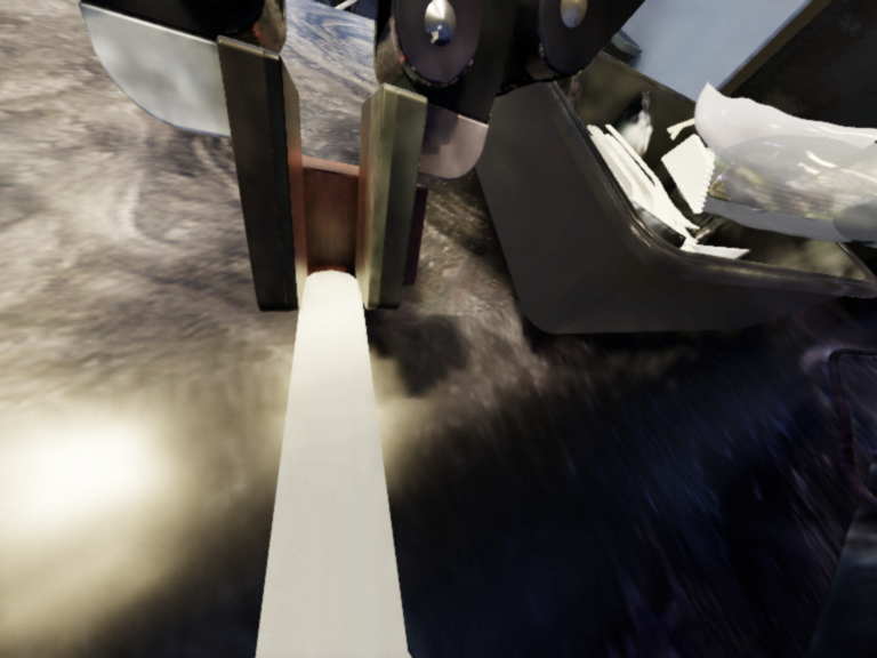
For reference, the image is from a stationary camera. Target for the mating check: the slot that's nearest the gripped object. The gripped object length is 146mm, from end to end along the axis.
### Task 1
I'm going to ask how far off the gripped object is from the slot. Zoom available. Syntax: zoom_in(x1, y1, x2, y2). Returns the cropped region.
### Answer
zoom_in(240, 240, 410, 410)
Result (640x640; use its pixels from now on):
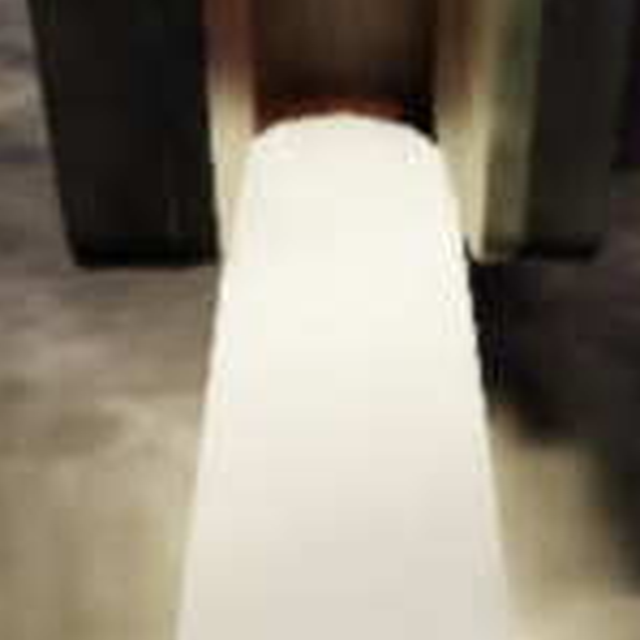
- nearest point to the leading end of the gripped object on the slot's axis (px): [313, 131]

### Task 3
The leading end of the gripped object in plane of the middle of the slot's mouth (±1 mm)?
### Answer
no
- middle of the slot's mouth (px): [312, 106]

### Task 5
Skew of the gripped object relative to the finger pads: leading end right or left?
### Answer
left
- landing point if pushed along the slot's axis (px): [342, 98]
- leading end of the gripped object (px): [344, 124]
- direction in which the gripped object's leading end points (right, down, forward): [-0.34, -0.53, 0.78]
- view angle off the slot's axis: 21°

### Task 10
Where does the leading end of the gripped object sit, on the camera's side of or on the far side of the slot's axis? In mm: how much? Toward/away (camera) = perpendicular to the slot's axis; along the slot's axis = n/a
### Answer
camera's side, 1 mm

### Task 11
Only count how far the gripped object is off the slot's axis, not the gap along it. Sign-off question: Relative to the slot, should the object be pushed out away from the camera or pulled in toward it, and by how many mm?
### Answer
Out away from the camera, 1 mm
